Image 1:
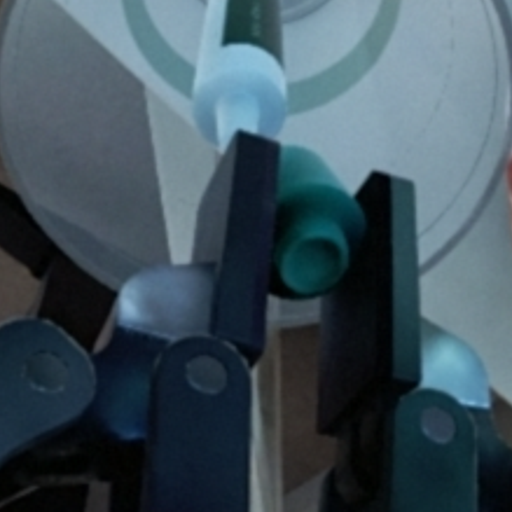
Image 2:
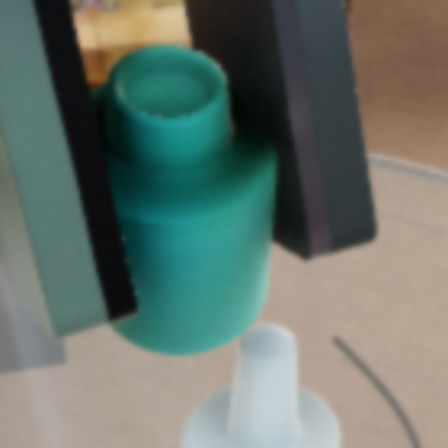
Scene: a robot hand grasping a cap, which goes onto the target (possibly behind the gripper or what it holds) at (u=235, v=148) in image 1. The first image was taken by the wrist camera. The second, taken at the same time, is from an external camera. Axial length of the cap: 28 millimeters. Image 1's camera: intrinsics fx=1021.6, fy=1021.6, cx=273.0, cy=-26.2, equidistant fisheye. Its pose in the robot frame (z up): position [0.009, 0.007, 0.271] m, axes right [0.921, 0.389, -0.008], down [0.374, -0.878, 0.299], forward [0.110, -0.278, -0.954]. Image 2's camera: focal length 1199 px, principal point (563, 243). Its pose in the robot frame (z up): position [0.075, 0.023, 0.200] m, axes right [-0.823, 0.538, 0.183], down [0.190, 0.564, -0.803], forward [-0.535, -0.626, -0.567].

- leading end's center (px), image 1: (281, 194)
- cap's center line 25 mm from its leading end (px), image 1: (311, 256)
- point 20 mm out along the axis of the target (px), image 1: (230, 206)
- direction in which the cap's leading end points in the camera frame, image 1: [-0.17, -0.16, 0.97]
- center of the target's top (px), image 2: (268, 331)
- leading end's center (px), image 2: (182, 285)
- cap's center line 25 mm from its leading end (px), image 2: (169, 104)
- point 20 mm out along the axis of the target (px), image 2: (277, 178)
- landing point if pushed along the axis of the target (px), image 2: (181, 344)
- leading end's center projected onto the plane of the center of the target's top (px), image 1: (281, 171)

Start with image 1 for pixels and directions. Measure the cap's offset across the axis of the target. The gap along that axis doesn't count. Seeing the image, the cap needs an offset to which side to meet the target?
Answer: The left

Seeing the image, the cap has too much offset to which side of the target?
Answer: The right

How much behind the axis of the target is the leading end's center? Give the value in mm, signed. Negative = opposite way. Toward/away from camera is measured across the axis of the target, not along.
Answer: +4.2

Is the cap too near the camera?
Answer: No

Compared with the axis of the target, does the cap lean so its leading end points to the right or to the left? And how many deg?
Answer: left, 10°

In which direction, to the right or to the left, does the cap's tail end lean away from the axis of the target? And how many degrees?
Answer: right, 10°

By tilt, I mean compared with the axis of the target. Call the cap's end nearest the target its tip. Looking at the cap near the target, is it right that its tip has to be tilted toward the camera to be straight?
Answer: Yes

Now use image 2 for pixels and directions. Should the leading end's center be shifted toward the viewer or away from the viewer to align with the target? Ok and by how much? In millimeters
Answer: away, 2.2 mm

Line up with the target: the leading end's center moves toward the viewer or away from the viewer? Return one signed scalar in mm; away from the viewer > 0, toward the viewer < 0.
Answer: +2.2
